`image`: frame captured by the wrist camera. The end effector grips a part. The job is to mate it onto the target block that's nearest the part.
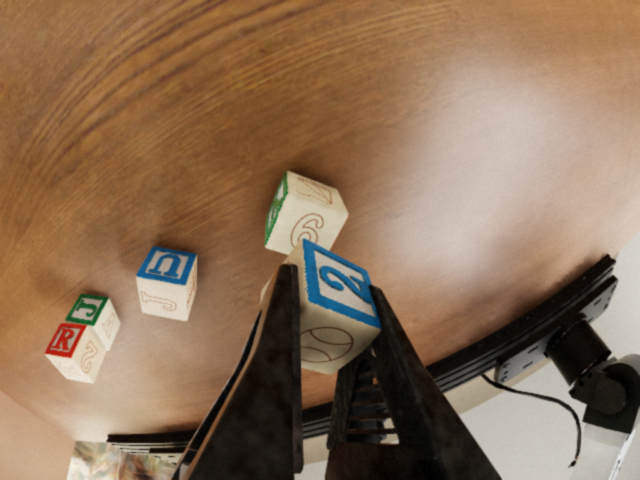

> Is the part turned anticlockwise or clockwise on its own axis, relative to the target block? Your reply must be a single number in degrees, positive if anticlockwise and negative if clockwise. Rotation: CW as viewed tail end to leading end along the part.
-11
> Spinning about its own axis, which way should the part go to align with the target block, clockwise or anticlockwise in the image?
It should go anticlockwise.
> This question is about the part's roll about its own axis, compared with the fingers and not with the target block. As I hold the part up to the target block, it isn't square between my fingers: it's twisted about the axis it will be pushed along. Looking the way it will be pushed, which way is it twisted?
Clockwise
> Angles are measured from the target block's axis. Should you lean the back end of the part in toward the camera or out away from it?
toward
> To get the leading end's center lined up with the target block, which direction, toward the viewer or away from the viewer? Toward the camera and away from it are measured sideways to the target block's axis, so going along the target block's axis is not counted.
Toward
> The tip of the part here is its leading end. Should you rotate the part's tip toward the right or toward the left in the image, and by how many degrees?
Toward the left, 2°
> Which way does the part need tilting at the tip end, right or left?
Left
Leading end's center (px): x=313, y=280
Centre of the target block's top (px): x=306, y=231
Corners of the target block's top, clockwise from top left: x=287, y=191, x=350, y=214, x=322, y=265, x=263, y=248
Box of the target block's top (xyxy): [263, 191, 350, 265]
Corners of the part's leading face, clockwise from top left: x=302, y=234, x=368, y=269, x=322, y=315, x=259, y=290
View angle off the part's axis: 43 degrees
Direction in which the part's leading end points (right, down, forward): [-0.10, -0.56, 0.82]
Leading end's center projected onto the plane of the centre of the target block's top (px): x=306, y=242
